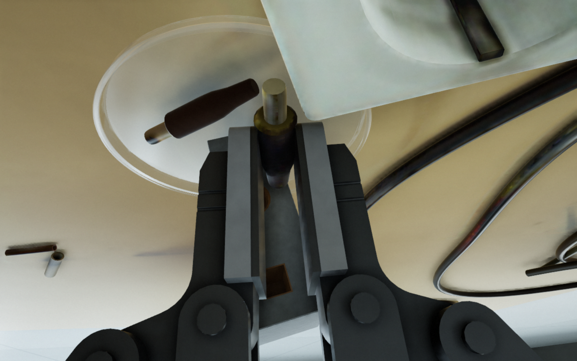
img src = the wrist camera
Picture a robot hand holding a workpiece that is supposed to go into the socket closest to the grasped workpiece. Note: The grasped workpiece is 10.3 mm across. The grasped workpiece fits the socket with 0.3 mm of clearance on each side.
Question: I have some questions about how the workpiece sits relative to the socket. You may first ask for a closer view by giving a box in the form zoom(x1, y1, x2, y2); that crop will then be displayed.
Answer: zoom(200, 90, 340, 230)
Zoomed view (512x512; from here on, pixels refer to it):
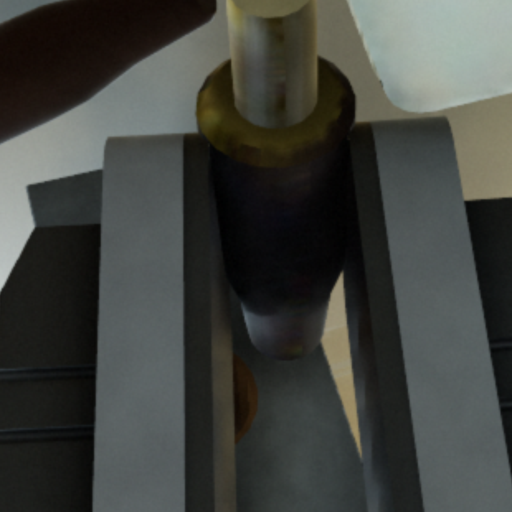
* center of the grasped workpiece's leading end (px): (286, 331)
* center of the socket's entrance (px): (189, 399)
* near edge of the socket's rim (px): (192, 456)
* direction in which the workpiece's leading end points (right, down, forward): [0.00, 0.53, 0.85]
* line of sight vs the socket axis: 27°
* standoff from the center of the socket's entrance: 9 mm
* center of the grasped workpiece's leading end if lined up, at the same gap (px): (181, 351)
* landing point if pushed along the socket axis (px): (286, 380)
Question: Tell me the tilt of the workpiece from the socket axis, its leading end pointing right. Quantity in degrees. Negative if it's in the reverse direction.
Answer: 1
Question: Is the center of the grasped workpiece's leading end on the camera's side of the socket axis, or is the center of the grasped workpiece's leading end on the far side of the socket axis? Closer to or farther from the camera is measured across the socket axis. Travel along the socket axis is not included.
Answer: far side
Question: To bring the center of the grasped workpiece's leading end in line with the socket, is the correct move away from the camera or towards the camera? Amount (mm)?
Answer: towards, 1 mm
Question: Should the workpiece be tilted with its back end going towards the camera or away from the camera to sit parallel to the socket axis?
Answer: towards
